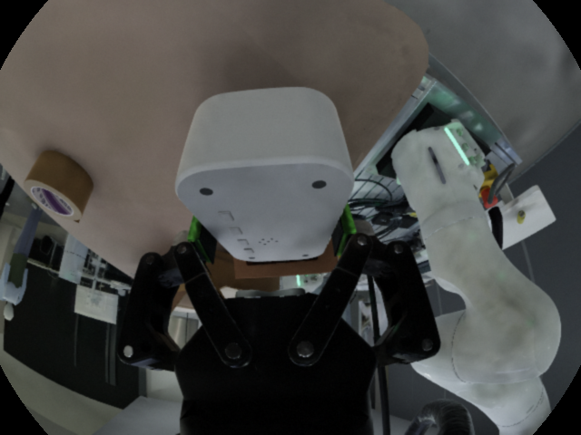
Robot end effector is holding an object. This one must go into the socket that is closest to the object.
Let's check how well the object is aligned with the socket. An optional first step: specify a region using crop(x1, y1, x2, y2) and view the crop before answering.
crop(70, 20, 410, 360)
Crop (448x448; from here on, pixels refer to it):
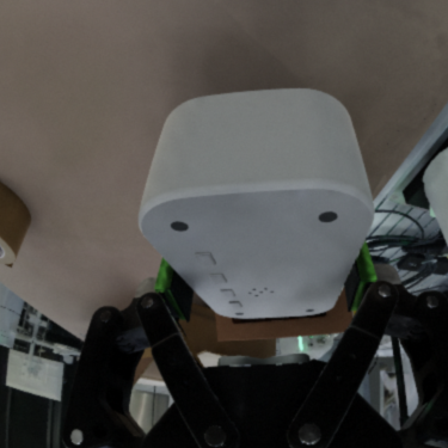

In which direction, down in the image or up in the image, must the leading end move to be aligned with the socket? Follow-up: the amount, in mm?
3.0 mm down

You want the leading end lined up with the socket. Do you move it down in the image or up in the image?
down

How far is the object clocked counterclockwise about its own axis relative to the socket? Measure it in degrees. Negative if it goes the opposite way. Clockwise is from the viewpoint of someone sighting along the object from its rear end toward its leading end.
-1

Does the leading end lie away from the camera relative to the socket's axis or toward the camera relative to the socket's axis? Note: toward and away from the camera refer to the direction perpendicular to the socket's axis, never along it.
toward

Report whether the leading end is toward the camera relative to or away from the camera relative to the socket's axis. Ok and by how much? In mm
6.9 mm toward

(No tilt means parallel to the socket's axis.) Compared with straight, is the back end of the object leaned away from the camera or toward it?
Toward the camera

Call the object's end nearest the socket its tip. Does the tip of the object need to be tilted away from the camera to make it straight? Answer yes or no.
no
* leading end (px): (274, 286)
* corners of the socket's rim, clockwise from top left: (227, 266), (319, 253), (326, 316), (232, 324)
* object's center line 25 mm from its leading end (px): (272, 272)
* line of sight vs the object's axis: 20 degrees
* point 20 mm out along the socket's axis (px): (266, 289)

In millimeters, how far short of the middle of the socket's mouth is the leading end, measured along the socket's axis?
Unclear from this far: probably 3 to 26 mm. A closer look would help.
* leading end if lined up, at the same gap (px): (264, 289)
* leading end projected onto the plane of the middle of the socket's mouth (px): (283, 287)
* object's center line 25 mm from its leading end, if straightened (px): (262, 284)
